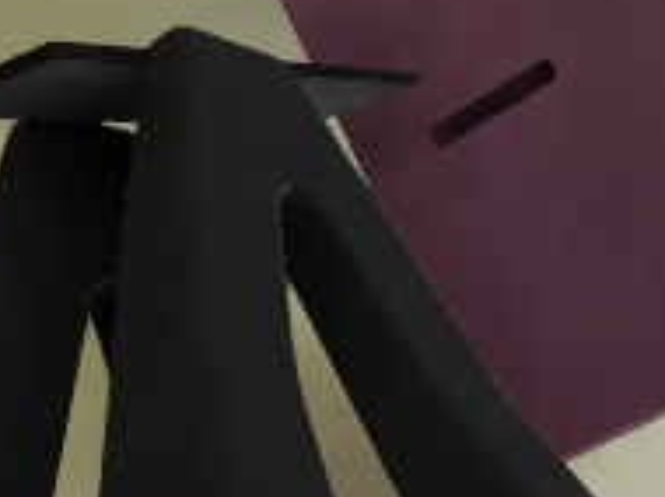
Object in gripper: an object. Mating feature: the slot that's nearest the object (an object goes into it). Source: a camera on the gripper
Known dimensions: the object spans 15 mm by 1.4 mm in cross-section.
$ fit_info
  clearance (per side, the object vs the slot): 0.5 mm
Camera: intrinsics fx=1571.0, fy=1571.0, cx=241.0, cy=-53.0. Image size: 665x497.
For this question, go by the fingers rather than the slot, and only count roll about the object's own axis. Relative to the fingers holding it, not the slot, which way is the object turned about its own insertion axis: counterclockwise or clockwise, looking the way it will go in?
Clockwise
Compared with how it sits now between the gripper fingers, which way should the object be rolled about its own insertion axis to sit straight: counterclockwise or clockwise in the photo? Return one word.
counterclockwise
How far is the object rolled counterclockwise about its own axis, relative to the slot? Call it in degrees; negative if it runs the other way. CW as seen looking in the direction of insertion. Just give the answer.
-11
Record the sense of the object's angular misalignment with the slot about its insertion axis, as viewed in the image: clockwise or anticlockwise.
clockwise
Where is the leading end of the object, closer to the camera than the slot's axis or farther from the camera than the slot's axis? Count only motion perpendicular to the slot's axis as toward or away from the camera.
farther
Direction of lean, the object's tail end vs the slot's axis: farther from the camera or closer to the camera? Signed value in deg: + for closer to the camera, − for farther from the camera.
0
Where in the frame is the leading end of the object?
[361, 100]
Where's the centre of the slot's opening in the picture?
[491, 104]
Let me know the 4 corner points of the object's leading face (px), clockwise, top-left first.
[301, 115], [419, 71], [423, 84], [304, 128]
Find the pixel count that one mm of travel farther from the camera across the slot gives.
8.7
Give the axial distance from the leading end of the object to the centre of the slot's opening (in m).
0.0086
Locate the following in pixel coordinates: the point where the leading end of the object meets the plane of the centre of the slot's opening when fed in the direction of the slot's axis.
[398, 100]
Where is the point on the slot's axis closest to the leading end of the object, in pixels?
[456, 104]
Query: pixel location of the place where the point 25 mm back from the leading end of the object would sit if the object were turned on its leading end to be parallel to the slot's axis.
[229, 99]
